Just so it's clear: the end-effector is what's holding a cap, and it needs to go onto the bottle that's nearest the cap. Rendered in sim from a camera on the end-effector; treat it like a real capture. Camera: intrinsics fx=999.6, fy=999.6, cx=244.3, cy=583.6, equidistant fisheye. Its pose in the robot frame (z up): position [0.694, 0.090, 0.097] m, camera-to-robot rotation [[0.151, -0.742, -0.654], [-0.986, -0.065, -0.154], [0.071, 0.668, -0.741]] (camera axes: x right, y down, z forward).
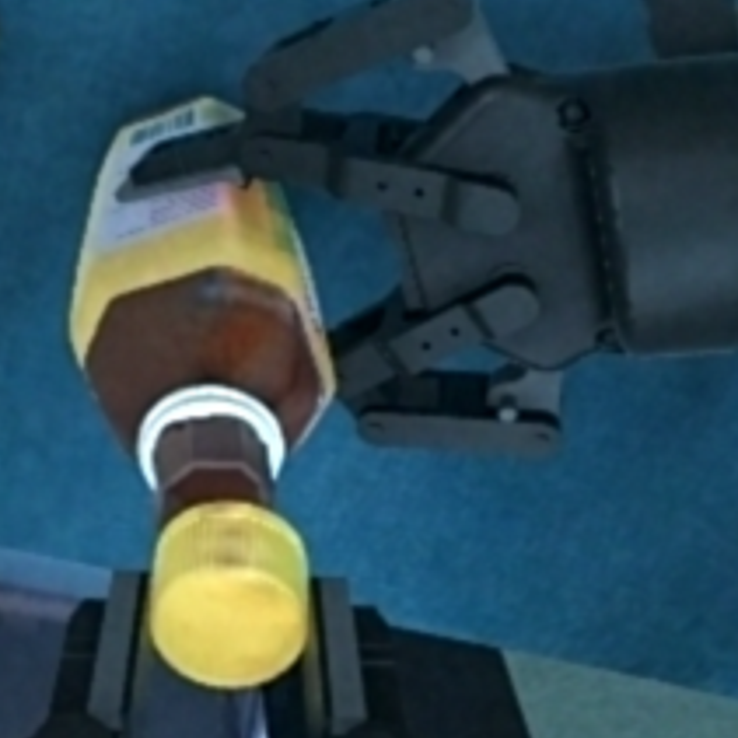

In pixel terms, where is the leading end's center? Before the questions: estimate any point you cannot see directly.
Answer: [228, 564]
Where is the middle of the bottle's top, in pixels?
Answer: [214, 509]
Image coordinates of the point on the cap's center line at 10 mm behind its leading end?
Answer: [227, 598]
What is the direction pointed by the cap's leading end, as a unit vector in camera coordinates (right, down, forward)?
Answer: [0.02, -0.65, 0.76]
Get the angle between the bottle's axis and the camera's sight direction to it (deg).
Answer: 37.8
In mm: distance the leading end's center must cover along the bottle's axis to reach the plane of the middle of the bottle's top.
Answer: 7 mm
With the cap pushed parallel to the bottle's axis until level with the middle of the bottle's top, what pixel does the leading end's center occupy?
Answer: [226, 541]
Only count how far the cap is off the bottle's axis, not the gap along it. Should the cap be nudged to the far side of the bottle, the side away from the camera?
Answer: No
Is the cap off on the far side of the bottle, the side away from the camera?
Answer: Yes
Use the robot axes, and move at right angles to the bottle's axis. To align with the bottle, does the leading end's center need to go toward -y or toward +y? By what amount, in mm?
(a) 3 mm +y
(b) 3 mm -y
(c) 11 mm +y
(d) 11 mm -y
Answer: a
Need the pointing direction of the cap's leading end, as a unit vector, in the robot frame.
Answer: [-0.01, -0.09, -1.00]
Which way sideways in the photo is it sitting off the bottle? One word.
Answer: right
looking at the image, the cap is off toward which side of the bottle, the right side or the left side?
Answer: the right side
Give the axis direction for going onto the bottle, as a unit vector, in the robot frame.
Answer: [0.00, 0.00, -1.00]
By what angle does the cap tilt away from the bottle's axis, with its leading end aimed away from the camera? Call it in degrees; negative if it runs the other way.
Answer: 1.7
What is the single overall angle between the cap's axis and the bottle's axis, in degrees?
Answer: 5.2
